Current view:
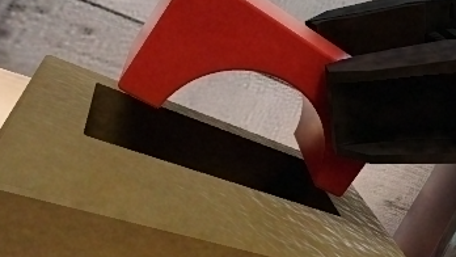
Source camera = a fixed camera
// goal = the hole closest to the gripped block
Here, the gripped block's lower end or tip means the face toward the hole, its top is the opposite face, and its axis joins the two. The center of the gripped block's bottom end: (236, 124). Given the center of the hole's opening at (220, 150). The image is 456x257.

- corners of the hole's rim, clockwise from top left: (96, 82), (306, 160), (341, 217), (83, 134)
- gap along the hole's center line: 8 mm
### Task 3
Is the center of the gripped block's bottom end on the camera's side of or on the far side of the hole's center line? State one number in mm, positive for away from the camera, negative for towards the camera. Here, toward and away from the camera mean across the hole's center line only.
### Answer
0
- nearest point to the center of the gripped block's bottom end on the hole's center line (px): (235, 124)
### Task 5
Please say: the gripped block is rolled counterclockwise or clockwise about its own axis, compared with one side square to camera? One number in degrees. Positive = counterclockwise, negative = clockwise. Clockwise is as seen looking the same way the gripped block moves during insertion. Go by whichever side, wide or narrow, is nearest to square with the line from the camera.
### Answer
19
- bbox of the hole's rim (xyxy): [83, 82, 341, 217]
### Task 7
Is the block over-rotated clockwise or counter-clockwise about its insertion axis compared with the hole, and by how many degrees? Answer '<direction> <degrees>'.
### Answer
clockwise 3
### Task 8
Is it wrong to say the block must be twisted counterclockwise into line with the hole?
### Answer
No
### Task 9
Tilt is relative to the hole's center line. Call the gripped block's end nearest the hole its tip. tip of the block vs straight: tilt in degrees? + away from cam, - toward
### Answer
+2°
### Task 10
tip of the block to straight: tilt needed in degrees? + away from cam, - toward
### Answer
-2°
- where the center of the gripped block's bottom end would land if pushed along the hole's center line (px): (221, 151)
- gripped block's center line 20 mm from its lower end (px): (280, 62)
